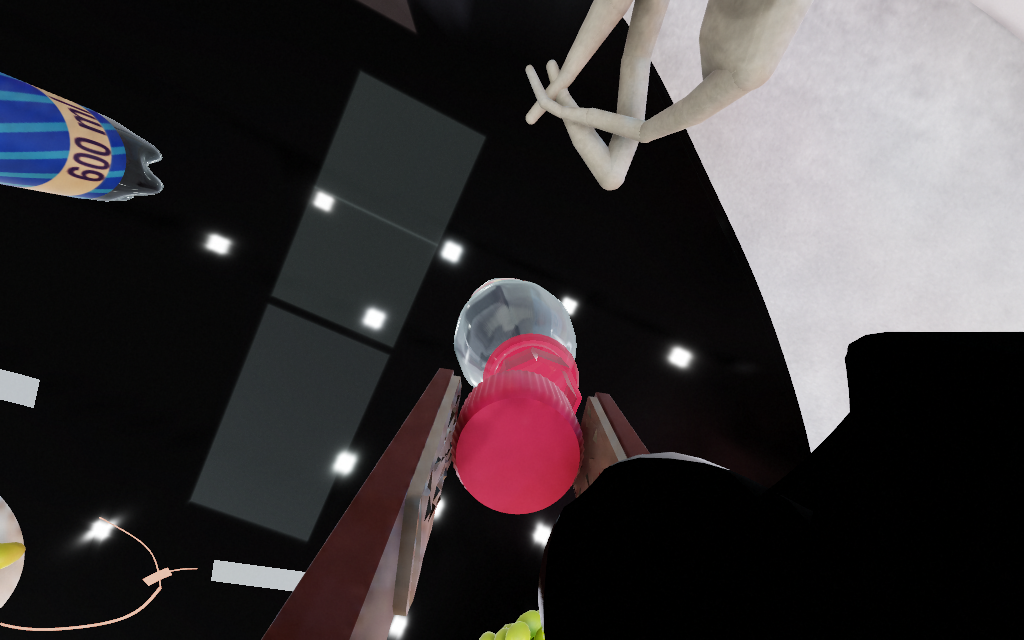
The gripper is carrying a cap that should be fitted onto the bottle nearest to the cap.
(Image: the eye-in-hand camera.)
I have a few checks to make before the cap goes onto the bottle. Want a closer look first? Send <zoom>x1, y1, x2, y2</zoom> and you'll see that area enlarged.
<zoom>390, 280, 620, 510</zoom>
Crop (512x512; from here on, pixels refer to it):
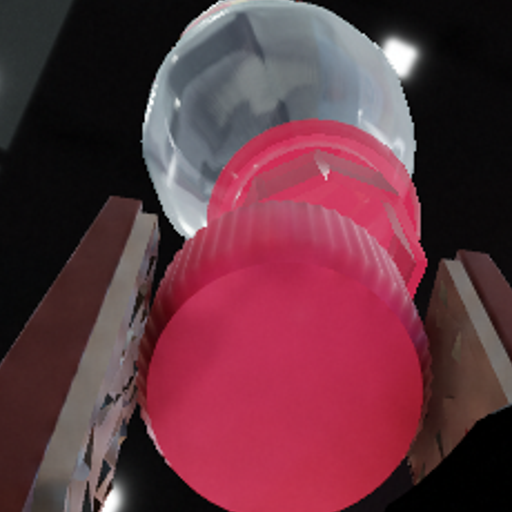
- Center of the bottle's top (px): x=330, y=266
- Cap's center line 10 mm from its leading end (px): x=283, y=364
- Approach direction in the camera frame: [-0.07, -0.14, 0.99]
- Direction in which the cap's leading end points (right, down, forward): [0.00, -0.13, 0.99]
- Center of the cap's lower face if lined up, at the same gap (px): x=338, y=286
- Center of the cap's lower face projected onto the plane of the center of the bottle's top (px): x=277, y=301
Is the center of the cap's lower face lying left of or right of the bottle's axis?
Left
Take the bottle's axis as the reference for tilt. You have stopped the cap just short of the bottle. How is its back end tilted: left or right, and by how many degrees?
Left, 3.6°
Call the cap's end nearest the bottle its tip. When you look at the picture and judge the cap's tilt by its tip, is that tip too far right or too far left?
The tip is too far right.
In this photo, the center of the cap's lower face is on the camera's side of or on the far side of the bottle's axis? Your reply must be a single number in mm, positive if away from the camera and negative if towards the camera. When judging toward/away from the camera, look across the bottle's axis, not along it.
2
